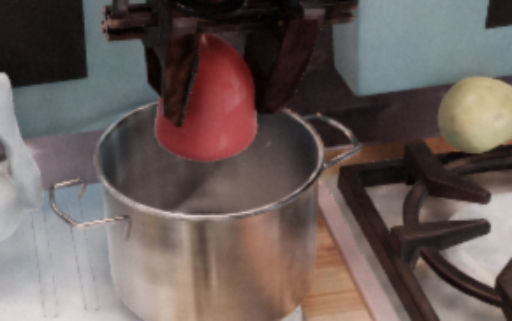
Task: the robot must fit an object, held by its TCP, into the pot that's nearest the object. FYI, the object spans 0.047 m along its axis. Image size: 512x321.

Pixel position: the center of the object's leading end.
(207, 139)
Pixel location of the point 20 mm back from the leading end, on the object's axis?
(207, 95)
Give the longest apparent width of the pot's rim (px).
220
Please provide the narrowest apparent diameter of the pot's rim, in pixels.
117
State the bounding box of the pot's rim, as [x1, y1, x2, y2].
[99, 96, 319, 214]
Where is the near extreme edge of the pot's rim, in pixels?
(210, 214)
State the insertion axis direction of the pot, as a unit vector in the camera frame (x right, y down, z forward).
[0.10, 0.87, 0.48]
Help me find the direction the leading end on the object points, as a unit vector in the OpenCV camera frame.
[0.08, 0.90, 0.43]
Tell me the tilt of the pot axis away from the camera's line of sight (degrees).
58
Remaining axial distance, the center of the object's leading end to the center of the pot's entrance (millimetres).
2.5 mm
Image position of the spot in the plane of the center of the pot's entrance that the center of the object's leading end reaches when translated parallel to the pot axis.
(207, 144)
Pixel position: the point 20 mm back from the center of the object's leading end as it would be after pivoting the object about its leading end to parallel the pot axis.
(206, 96)
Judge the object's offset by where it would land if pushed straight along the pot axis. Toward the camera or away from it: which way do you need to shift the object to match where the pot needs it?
Toward
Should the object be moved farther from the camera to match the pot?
No
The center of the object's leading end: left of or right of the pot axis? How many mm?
0.2 mm right
